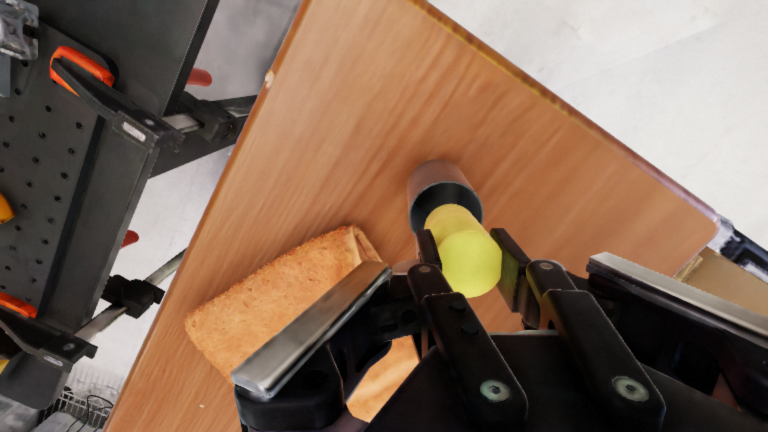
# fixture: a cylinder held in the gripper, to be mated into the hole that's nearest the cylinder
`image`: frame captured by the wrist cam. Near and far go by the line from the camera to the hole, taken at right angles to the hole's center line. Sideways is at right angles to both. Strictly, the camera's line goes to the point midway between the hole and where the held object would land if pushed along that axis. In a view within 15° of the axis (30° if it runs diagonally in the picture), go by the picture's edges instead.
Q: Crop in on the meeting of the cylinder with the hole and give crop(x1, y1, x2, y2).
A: crop(380, 100, 600, 320)
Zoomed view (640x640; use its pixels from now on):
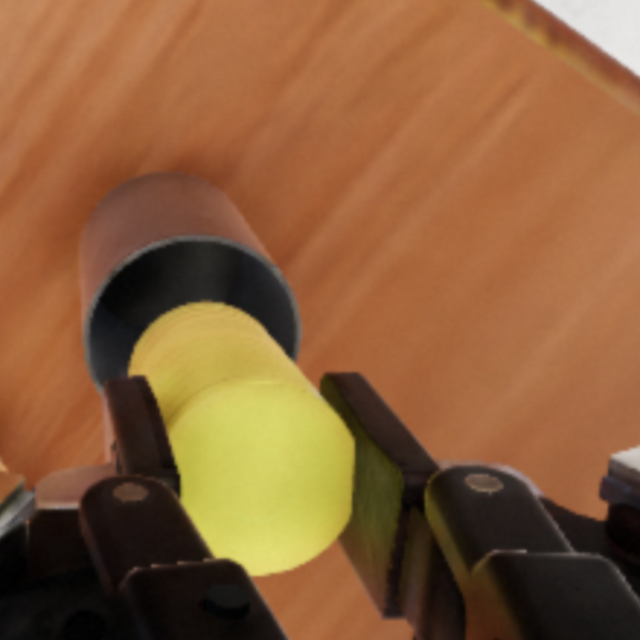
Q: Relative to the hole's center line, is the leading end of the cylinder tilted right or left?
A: Left
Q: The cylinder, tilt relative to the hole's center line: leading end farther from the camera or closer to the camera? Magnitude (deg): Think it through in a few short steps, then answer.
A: If it were straight, the cylinder would be seen about 24° from end-on
It's seen about 17° from end-on
Its tail end leans 24 - 17 = 7° closer to the camera, so its leading end points farther from the camera
So: 7° farther
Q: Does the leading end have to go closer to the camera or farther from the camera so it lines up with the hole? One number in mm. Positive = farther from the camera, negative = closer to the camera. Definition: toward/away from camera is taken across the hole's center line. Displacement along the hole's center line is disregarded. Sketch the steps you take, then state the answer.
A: Leading end at (203, 374), hole at (191, 339)
Gap along the axis ≈ 4.8 mm
Pushed straight in, it lands at (200, 365)
Its miss has a component of 26.9 px farther from the camera
Scale that way ≈ 4.55 px/mm
Offset = 26.9 / 4.55 = 5.9 mm
So: -5.9
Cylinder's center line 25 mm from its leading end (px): (222, 411)
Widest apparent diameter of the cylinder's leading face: 150 px
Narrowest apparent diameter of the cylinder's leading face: 142 px
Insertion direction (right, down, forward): [0.04, -0.36, 0.93]
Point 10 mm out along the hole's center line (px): (197, 358)
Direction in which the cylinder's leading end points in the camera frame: [0.05, -0.23, 0.97]
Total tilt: 8°
